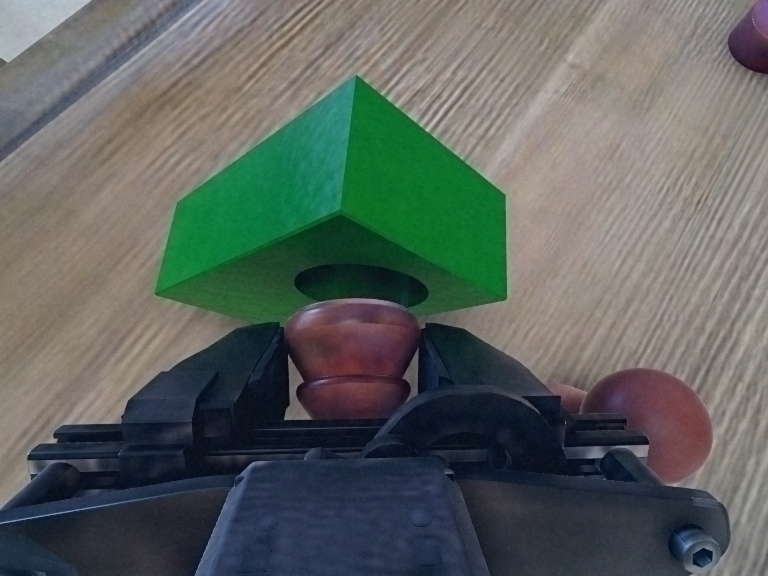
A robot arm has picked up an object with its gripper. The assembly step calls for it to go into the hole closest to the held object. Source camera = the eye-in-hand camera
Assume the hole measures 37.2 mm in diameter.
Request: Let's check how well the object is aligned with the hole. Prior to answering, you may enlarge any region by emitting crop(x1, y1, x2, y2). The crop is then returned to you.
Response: crop(220, 150, 540, 470)
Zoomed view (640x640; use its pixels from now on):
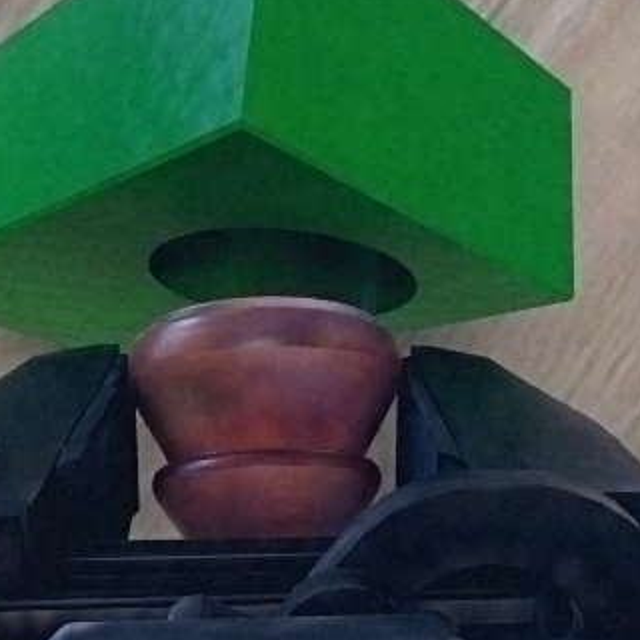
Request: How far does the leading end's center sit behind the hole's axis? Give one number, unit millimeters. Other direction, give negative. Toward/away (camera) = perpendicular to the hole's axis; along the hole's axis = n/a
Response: -7.4
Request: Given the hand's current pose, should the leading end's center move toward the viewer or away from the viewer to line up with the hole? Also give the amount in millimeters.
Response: 7.4 mm away
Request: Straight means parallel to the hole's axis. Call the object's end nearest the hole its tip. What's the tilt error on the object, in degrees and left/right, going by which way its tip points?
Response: 7° left
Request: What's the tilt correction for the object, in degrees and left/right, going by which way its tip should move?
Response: 7° right
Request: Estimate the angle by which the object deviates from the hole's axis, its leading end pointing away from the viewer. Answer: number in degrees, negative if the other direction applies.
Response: 0
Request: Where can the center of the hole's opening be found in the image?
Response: [282, 280]
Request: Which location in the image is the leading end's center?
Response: [264, 331]
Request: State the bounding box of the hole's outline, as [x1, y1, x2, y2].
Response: [148, 228, 417, 321]
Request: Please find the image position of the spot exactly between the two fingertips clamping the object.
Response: [266, 427]
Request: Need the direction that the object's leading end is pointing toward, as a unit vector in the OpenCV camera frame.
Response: [-0.04, -0.94, 0.33]
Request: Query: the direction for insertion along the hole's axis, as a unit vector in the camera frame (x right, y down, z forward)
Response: [0.07, -0.94, 0.34]
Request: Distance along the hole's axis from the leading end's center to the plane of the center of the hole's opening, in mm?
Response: 9.7 mm
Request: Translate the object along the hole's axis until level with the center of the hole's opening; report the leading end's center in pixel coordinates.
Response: [271, 260]
